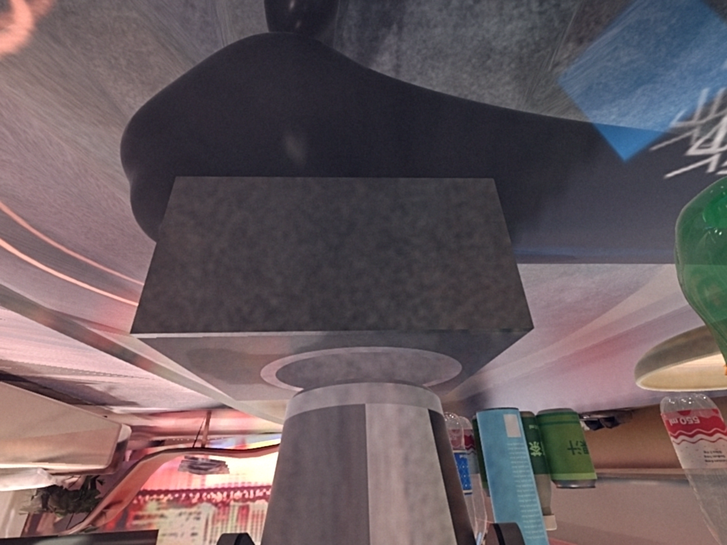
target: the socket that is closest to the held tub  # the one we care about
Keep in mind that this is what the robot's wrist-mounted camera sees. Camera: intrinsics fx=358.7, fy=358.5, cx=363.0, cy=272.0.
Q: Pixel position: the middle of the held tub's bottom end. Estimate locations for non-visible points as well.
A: (363, 401)
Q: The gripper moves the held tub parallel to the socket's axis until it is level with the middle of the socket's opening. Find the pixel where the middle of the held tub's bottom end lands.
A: (362, 376)
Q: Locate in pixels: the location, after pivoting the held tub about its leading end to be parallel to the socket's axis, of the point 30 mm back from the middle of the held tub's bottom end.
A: (366, 504)
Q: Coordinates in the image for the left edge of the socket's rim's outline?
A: (277, 378)
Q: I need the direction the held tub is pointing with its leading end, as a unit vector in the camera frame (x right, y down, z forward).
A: [-0.03, -0.82, 0.57]
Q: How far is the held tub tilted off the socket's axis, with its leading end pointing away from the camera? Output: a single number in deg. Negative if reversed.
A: +6
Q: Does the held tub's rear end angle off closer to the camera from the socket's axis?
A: Yes
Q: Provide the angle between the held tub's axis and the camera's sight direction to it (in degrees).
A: 75 degrees
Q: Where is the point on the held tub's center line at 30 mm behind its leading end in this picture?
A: (366, 504)
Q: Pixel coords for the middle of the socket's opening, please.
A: (361, 376)
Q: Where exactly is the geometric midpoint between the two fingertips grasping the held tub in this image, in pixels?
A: (368, 537)
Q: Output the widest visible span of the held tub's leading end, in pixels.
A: 148 px
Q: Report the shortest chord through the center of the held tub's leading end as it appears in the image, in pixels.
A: 41 px
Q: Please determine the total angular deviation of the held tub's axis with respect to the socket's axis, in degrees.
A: 6 degrees
